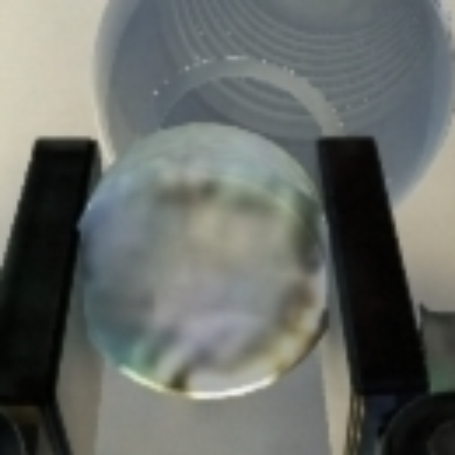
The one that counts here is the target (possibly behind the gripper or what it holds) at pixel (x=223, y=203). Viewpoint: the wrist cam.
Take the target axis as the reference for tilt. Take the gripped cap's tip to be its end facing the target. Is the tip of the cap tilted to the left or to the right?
The tip is tilted to the left.
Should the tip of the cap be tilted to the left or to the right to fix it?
The tip should be tilted to the right.
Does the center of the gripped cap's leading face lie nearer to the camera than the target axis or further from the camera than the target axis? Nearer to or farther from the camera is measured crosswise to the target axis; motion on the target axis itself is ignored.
nearer
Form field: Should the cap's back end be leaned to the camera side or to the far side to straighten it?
The back end should be leaned 11.5° to the far side.
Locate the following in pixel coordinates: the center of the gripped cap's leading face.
(205, 239)
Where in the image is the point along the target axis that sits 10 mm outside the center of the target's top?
(208, 241)
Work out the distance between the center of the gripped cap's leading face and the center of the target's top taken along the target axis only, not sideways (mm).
13.4 mm
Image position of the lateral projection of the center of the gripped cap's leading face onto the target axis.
(203, 256)
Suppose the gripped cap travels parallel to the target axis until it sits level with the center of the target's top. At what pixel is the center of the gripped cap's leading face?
(225, 187)
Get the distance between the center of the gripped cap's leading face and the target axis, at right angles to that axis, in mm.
2.3 mm
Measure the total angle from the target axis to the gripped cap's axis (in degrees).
13.2°
